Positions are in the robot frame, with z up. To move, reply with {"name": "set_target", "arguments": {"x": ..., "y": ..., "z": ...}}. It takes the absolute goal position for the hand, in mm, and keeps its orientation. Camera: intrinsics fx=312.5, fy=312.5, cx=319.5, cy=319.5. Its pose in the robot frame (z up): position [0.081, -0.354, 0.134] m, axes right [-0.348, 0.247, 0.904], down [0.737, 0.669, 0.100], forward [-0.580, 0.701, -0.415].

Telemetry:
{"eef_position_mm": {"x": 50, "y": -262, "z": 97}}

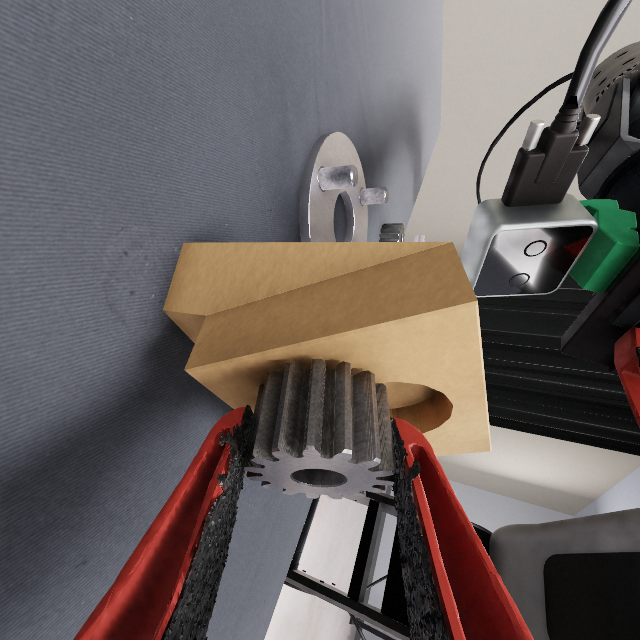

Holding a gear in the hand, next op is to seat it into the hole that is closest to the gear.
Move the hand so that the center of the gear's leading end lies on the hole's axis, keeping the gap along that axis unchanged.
{"name": "set_target", "arguments": {"x": 44, "y": -242, "z": 116}}
